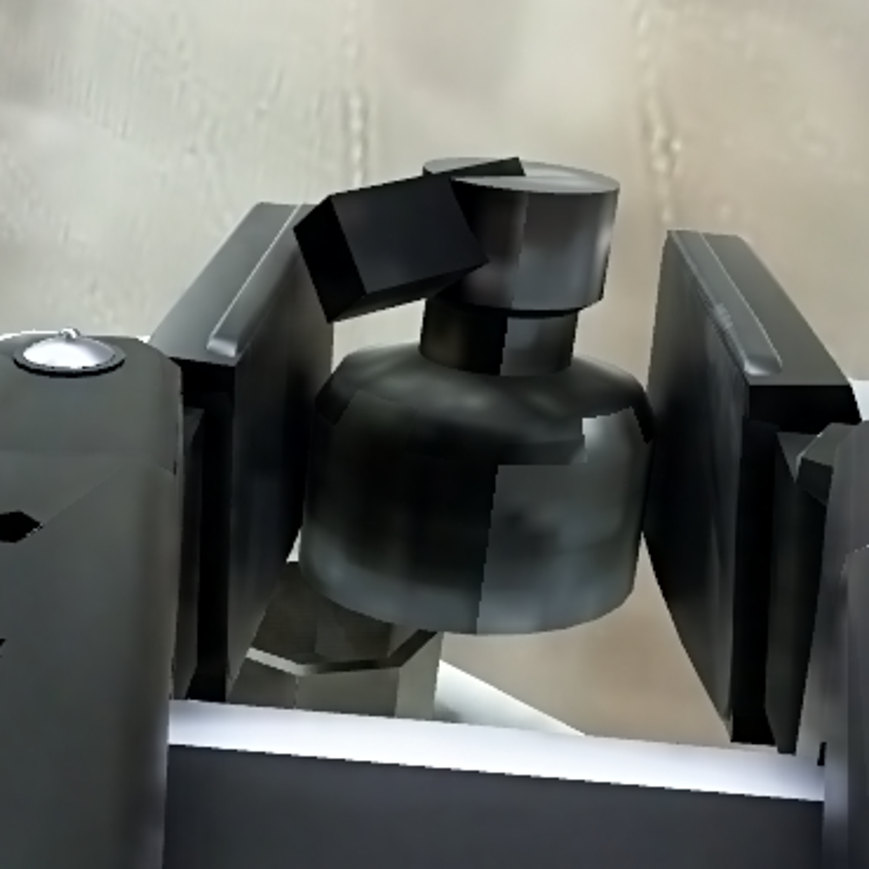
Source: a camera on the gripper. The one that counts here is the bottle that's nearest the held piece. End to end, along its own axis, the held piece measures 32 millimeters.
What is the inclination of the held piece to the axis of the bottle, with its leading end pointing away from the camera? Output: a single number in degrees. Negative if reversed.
-4.6

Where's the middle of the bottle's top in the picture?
(313, 608)

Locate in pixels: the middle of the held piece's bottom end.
(466, 572)

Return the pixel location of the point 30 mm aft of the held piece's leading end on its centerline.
(520, 177)

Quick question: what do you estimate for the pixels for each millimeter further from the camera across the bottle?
6.3

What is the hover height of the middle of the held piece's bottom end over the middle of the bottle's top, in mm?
4.5 mm

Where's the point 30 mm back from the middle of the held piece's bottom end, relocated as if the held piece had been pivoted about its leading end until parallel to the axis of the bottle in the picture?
(522, 184)

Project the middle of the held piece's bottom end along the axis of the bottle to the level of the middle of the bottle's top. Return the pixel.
(459, 626)
